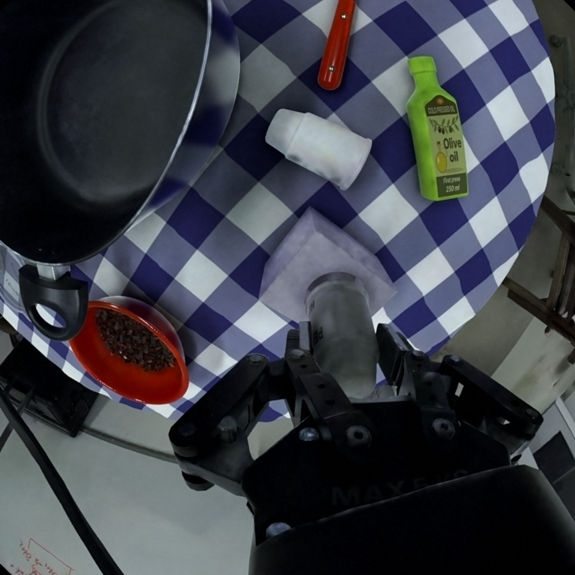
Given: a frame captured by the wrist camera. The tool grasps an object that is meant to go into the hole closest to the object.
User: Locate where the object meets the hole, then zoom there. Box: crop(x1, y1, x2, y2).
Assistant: crop(220, 220, 420, 420)
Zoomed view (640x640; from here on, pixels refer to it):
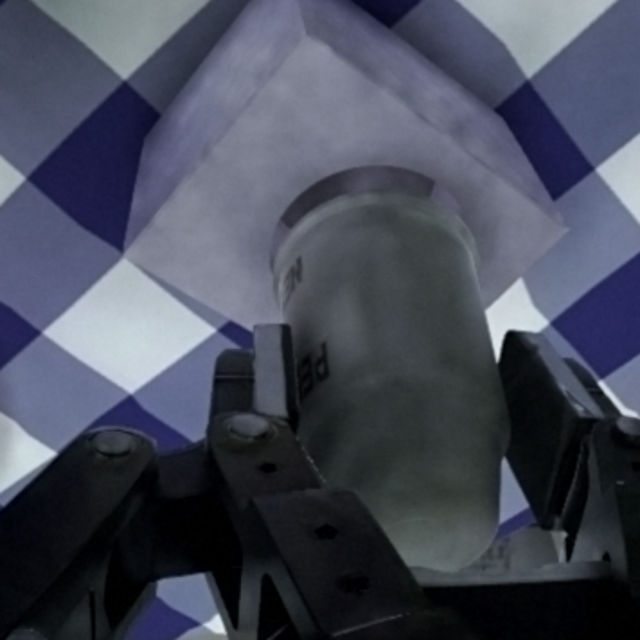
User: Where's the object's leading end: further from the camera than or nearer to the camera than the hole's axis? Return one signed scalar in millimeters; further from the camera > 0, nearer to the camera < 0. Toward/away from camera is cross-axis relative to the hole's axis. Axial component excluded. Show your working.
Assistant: Leading end at (376, 275), hole at (370, 254)
Gap along the axis ≈ 14.5 mm
Pushed straight in, it lands at (367, 239)
Its miss has a component of 15.4 px nearer to the camera
Scale that way ≈ 3.52 px/mm
Offset = 15.4 / 3.52 = 4.4 mm
Answer: -4.4
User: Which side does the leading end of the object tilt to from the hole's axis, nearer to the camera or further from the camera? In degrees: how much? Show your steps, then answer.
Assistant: Leading end at (376, 275)
50 mm back along its center line: (401, 449)
If it were straight, that would be at (412, 439)
The difference has a component of 7.9 px further from the camera
At about 3.8 px/mm, that's 7.9 / 3.8 = 2.1 mm
Its tail end leans asin(2.1 / 50) = 2° that way, so its leading end points nearer to the camera
Answer: 2 degrees nearer
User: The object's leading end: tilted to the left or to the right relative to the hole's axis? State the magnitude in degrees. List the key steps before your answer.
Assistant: Leading end at (376, 275)
50 mm back along its center line: (401, 449)
If it were straight, that would be at (412, 439)
The difference has a component of 12.9 px to the left
At about 5.68 px/mm, that's 12.9 / 5.68 = 2.3 mm
Its tail end leans asin(2.3 / 50) = 3° that way, so its leading end points to the right
Answer: 3 degrees right
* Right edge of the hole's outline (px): (468, 230)
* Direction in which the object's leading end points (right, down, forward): [0.05, -0.56, 0.82]
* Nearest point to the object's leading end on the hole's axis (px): (378, 290)
